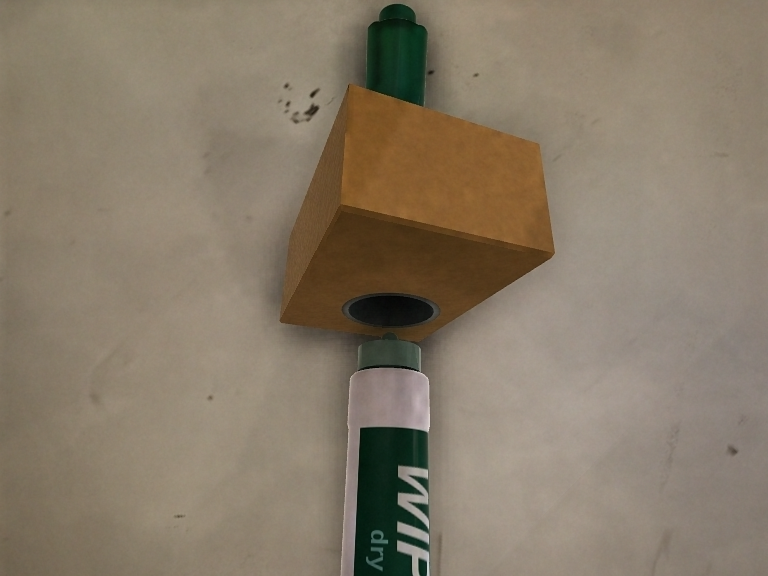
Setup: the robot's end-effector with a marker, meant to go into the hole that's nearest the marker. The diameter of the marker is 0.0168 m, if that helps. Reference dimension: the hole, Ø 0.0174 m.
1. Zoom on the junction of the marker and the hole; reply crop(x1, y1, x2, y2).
crop(210, 196, 590, 576)
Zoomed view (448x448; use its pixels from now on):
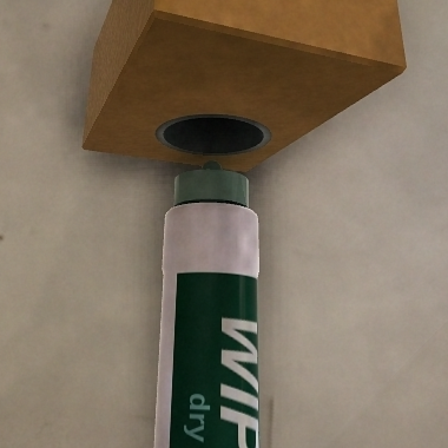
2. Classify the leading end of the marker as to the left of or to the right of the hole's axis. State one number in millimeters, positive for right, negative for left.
-0.2
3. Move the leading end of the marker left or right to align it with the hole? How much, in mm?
Right, 0.2 mm
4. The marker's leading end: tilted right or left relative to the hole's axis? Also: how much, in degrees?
0°
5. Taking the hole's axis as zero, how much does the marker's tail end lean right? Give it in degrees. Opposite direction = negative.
0
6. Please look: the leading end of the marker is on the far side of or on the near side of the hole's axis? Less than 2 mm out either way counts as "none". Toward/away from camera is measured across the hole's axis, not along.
Far side
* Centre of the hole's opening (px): [213, 136]
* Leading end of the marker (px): [211, 160]
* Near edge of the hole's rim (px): [213, 117]
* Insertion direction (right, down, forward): [0.02, -0.92, 0.40]
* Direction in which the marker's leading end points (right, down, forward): [0.02, -0.91, 0.42]
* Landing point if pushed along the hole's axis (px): [211, 154]
